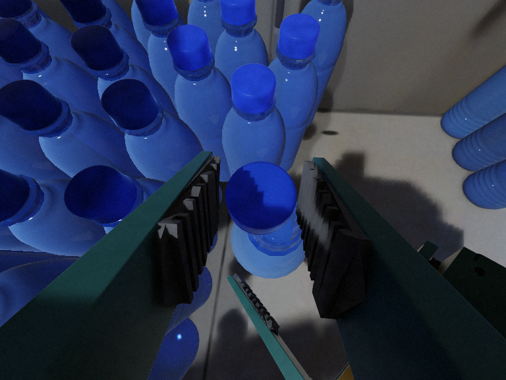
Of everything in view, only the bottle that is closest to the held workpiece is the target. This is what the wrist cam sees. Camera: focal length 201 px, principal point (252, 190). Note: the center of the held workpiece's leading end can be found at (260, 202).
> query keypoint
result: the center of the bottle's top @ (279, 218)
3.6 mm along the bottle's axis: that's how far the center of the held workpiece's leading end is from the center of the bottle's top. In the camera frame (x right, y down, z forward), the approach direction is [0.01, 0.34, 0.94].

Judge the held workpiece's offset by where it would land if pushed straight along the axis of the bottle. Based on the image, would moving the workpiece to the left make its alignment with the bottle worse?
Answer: Yes
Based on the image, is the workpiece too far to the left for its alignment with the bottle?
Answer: Yes
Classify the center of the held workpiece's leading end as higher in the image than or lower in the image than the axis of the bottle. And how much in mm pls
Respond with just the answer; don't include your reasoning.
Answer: Higher, 6.8 mm
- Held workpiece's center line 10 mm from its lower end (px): (260, 195)
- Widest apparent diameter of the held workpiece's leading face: 65 px
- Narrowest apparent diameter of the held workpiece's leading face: 62 px
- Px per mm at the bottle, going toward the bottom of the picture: 2.2
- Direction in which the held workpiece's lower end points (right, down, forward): [0.01, 0.35, 0.94]
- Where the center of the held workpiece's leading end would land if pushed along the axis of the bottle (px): (260, 204)
